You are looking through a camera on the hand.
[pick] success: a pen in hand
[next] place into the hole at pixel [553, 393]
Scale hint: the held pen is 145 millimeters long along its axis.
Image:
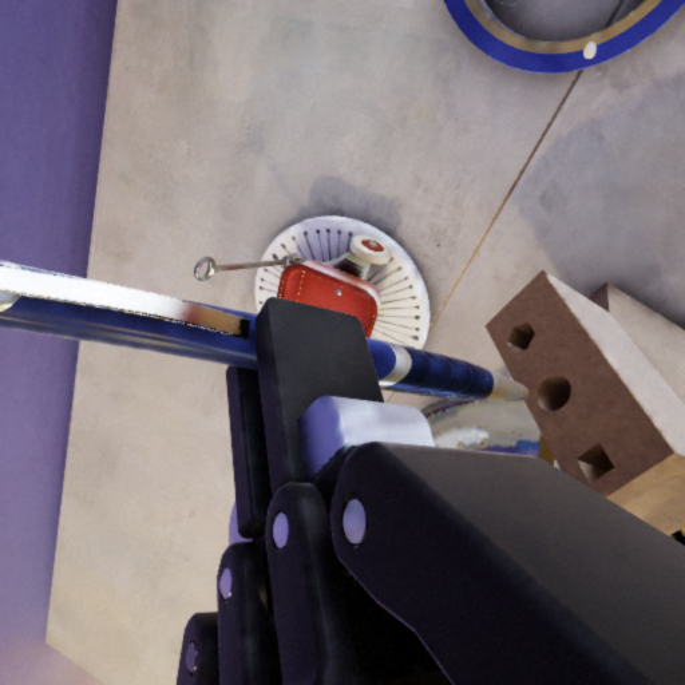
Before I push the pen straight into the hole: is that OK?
No. Swing the pen's back end 10° up in the image, pivoting on its leading end. Shift the pen 0.3 cm up in the image and 1.9 cm farther from the camera. Then push it straight in.

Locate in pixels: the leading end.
[524, 392]

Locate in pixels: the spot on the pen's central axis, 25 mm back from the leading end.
[453, 378]

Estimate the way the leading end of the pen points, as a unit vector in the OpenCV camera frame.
[0.86, 0.17, 0.48]

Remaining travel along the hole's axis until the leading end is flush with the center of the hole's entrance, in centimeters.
3.3 cm

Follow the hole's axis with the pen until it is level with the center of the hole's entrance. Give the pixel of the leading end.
[596, 425]

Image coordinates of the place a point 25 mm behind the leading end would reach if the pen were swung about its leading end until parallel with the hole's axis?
[458, 361]

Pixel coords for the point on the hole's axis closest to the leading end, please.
[484, 360]
